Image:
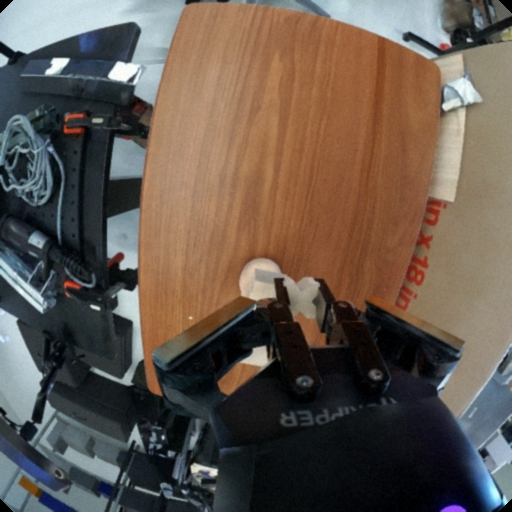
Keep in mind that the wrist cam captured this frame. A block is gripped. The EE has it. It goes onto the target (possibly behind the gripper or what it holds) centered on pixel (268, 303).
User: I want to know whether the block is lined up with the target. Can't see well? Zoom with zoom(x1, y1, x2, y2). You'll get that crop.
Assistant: zoom(210, 220, 350, 360)
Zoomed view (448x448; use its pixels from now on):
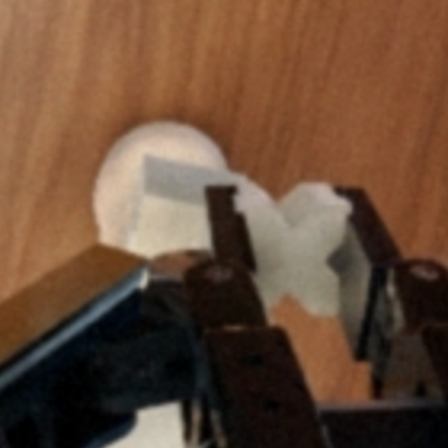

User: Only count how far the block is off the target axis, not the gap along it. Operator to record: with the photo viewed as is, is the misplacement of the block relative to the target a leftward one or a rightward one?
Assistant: Rightward

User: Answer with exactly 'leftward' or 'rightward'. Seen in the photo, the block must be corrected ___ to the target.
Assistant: leftward

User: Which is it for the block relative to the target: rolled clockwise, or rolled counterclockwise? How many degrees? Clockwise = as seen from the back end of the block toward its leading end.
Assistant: 11° counterclockwise

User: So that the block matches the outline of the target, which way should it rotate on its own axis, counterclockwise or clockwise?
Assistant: clockwise

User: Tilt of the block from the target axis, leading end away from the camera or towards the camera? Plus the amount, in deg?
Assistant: 13° away

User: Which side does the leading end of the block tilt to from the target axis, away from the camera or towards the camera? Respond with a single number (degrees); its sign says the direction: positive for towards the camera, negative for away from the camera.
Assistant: -13

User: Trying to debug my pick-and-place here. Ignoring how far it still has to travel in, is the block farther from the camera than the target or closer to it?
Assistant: Closer
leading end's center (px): (273, 232)
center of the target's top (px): (185, 267)
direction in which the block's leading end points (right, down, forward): [0.01, -0.09, 1.00]
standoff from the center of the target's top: 11.1 mm
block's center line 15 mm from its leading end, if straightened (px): (282, 263)
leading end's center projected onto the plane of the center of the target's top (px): (267, 212)
